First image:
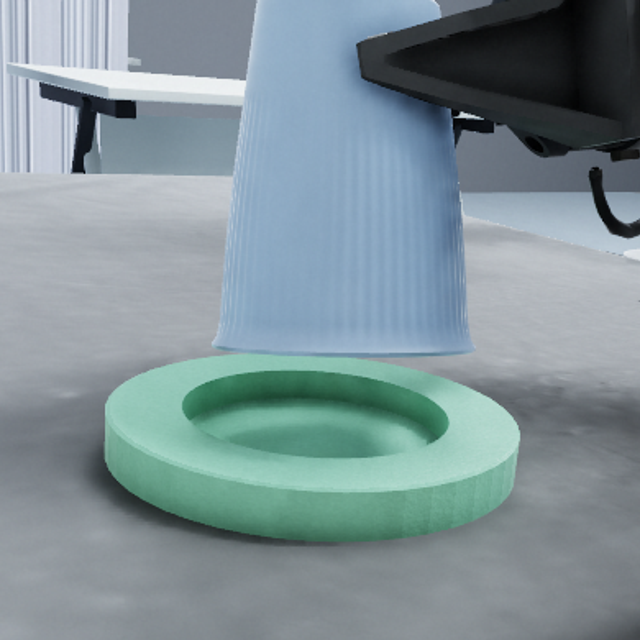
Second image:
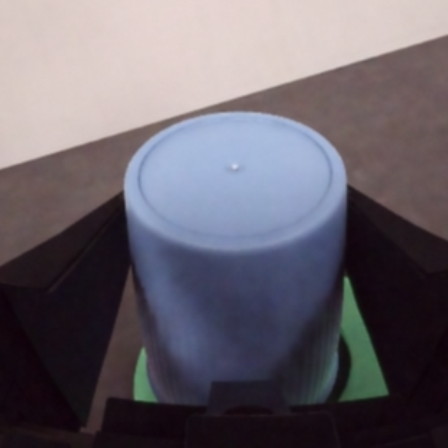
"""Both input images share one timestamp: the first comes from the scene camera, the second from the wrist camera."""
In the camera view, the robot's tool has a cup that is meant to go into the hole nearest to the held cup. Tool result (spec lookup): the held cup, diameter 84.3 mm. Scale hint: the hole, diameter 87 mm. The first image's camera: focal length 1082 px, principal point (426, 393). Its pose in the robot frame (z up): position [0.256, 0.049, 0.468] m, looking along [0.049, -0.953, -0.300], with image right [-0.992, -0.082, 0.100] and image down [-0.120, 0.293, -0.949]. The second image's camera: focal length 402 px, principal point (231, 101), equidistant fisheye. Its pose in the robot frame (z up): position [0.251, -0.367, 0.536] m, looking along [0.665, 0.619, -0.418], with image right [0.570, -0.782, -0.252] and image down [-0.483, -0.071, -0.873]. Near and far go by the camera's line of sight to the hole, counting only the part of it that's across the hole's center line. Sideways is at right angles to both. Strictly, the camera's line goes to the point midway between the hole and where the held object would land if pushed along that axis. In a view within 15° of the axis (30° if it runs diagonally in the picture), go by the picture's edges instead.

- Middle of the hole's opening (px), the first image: (317, 409)
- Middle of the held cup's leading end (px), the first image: (345, 349)
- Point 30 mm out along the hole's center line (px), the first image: (323, 320)
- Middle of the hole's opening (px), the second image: (260, 362)
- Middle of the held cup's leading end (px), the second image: (241, 356)
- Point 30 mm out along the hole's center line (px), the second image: (246, 334)
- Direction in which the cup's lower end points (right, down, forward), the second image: [0.04, 0.89, 0.46]
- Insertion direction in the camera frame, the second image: [0.25, 0.87, 0.42]
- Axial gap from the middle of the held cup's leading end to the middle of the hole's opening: 21.2 mm
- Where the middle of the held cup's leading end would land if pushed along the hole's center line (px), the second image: (252, 374)
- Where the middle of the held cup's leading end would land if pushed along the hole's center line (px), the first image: (340, 412)

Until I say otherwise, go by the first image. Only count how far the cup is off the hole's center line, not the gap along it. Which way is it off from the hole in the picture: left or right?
Right

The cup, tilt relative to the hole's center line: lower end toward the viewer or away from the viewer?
Toward

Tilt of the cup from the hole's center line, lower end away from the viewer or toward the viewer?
Toward

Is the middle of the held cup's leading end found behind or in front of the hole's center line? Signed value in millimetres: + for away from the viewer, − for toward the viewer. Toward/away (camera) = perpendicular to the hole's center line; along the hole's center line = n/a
-0.9

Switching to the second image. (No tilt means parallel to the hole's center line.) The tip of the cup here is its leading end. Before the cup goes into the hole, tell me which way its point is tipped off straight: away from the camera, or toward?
Away

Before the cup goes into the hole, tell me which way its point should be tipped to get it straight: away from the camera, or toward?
Toward
